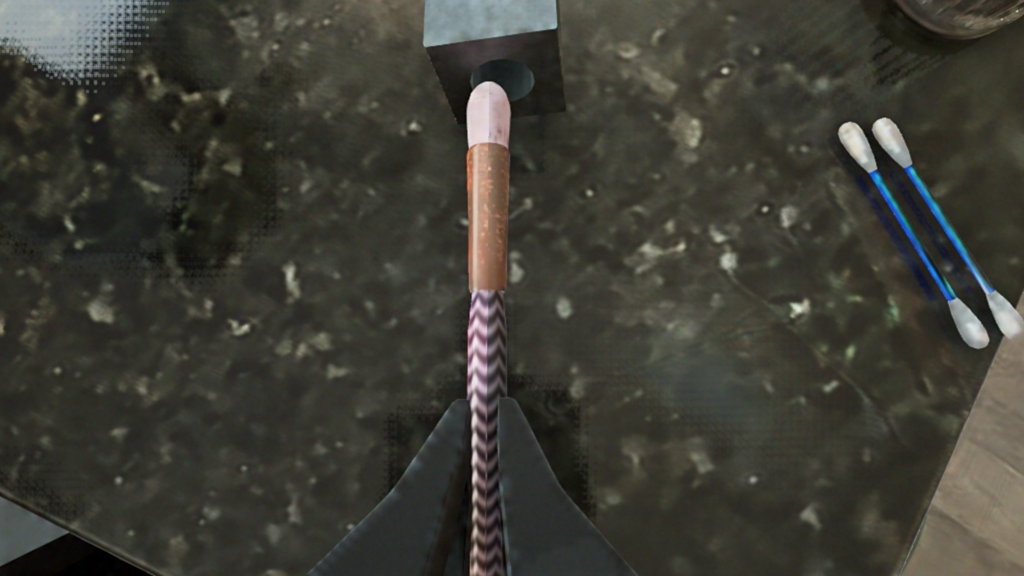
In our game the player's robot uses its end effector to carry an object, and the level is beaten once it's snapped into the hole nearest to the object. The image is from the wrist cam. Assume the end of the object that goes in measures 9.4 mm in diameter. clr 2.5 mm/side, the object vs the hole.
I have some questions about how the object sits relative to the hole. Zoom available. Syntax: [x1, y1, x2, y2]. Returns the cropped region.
[340, 10, 570, 240]
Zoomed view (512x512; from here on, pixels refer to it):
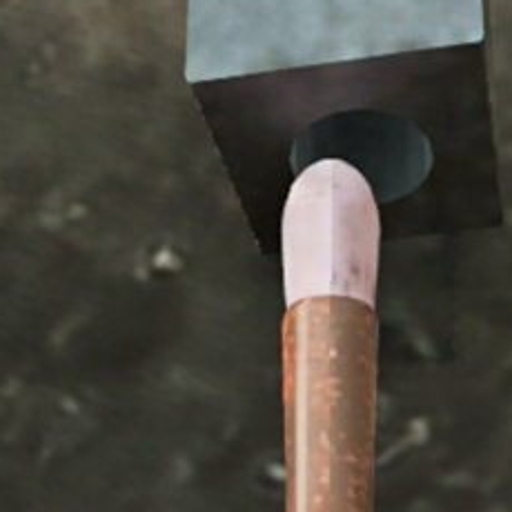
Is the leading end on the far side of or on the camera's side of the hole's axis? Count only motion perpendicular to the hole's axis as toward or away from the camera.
Camera's side
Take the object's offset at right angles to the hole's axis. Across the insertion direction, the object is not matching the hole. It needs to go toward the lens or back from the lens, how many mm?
Back from the lens, 3.6 mm.
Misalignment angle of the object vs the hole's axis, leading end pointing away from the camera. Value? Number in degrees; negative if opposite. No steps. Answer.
-10
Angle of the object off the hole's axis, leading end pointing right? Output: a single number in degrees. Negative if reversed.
+1
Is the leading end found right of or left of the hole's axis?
Left
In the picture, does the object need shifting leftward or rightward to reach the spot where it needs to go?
It needs shifting rightward.
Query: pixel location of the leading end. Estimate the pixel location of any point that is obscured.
(331, 164)
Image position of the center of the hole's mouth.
(361, 160)
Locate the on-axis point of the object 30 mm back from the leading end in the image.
(329, 456)
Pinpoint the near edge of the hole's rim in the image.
(361, 108)
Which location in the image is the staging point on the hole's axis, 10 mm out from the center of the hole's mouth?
(363, 242)
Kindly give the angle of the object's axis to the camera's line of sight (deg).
60°
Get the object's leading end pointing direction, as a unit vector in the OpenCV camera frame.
[0.00, -0.99, 0.16]
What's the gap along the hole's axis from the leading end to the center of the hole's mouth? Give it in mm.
3.6 mm
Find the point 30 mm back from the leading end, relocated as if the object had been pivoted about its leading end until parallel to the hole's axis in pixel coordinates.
(334, 435)
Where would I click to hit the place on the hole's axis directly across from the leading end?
(362, 188)
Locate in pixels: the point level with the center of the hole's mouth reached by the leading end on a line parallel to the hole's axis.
(331, 135)
